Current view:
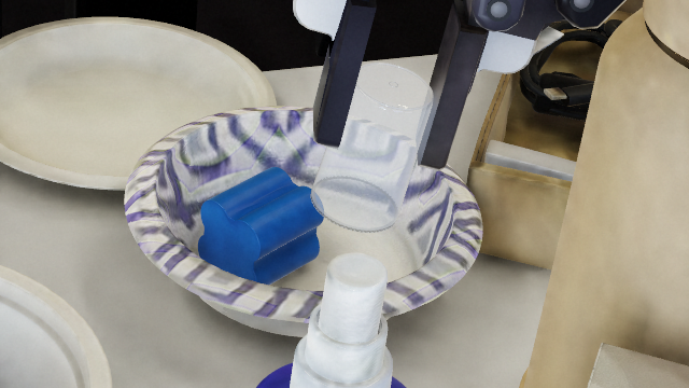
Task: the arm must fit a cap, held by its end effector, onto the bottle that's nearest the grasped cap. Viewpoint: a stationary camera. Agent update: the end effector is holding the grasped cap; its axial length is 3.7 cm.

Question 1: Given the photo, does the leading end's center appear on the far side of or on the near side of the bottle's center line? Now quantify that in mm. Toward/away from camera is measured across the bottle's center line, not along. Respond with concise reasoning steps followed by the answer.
Leading end at (354, 204), bottle at (358, 269)
Gap along the axis ≈ 23.3 mm
Pushed straight on, it lands at (345, 276)
Its miss has a component of 8.5 px to the near side
Scale that way ≈ 2.33 px/mm
Offset = 8.5 / 2.33 = 3.6 mm
Answer: 3.6 mm to the near side
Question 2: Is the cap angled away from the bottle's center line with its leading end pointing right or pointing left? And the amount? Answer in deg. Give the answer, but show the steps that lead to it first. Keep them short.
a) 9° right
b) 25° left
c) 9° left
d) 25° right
Leading end at (354, 204)
30 mm back along its center line: (386, 107)
If it were straight, that would be at (367, 104)
The difference has a component of 18.4 px right
At about 4.1 px/mm, that's 18.4 / 4.1 = 4.5 mm
Its rear end leans asin(4.5 / 30) = 9° that way, so its leading end points left
Answer: c
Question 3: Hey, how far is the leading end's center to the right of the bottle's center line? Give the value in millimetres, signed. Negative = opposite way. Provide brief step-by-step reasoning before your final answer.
Leading end at (354, 204), bottle at (358, 269)
Gap along the axis ≈ 23.3 mm
Pushed straight on, it lands at (345, 276)
Its miss has a component of 12.0 px left
Scale that way ≈ 3.82 px/mm
Offset = 12.0 / 3.82 = 3.1 mm
Answer: -3.1
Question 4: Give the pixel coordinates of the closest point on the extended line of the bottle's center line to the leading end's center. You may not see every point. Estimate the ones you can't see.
(368, 197)
